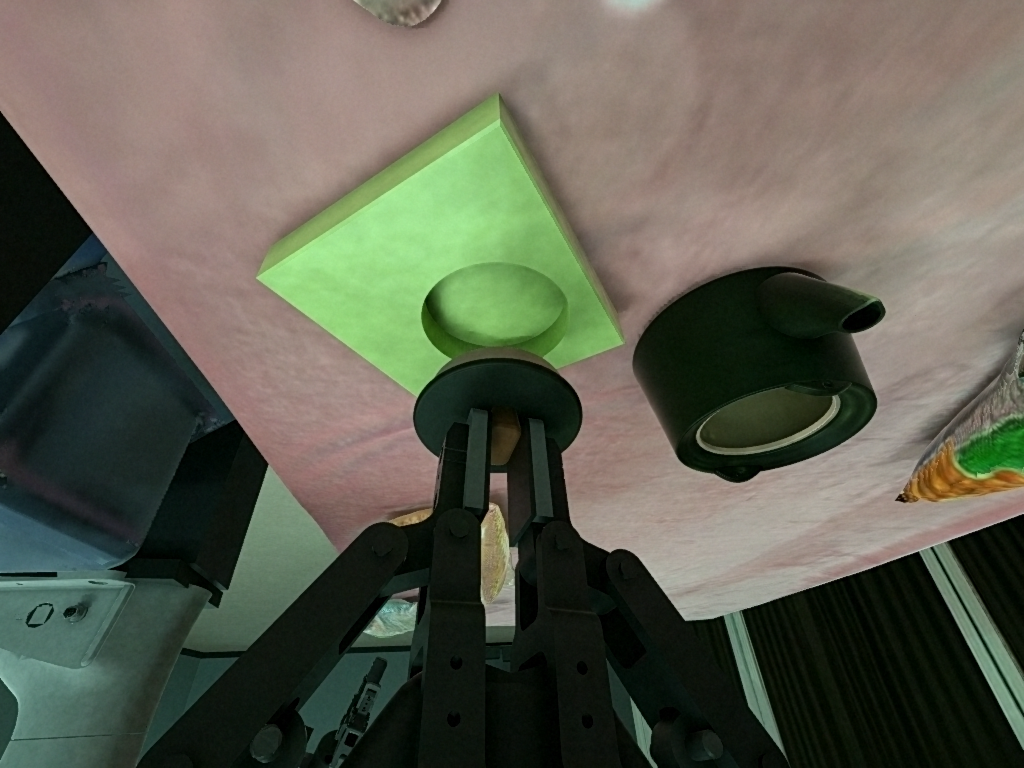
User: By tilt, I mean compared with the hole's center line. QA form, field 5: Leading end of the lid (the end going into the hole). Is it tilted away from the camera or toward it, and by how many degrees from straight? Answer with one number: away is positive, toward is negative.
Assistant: 9.0°

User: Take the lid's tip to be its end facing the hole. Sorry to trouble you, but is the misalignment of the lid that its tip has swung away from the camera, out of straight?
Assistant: Yes

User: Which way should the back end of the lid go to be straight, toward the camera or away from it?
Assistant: Away from the camera, by 9.0°.

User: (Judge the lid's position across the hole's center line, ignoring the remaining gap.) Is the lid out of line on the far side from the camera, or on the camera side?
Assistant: On the far side from the camera, 5 mm.

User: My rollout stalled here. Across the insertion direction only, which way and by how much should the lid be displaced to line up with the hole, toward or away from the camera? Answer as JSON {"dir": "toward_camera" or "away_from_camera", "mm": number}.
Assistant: {"dir": "toward_camera", "mm": 5}

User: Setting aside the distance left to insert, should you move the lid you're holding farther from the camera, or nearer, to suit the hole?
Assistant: Nearer
